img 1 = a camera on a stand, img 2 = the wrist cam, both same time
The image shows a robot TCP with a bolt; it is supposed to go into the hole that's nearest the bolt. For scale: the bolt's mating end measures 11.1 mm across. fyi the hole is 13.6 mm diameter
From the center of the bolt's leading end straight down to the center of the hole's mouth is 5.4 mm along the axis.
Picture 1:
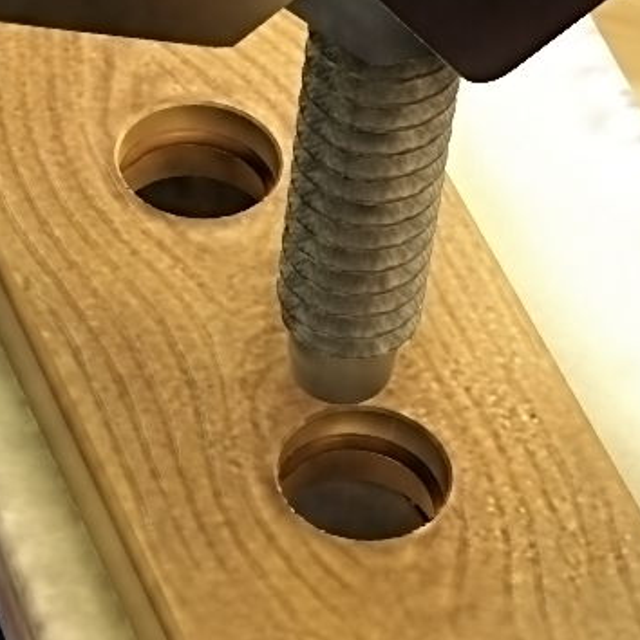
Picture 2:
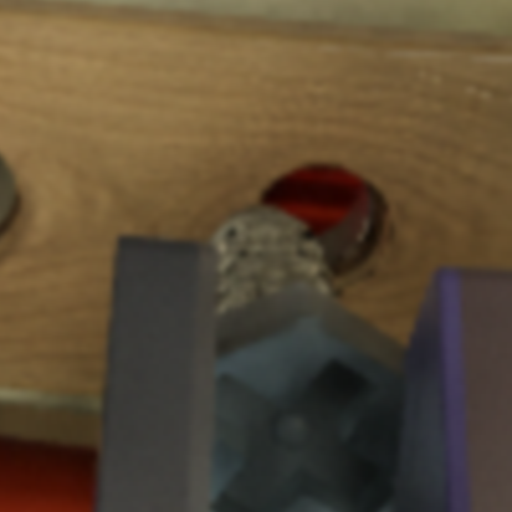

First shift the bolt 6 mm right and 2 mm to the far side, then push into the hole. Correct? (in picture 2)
Yes. It's already straight, so go ahead.
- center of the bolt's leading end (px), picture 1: [339, 369]
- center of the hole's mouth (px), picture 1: [363, 472]
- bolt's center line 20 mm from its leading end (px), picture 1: [365, 189]
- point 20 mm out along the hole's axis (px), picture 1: [386, 297]
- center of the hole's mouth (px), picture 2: [320, 231]
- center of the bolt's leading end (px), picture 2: [258, 243]
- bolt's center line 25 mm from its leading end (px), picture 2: [275, 330]
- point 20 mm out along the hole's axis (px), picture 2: [337, 298]
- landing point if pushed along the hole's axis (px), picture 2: [256, 226]
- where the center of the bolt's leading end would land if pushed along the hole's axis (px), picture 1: [333, 414]
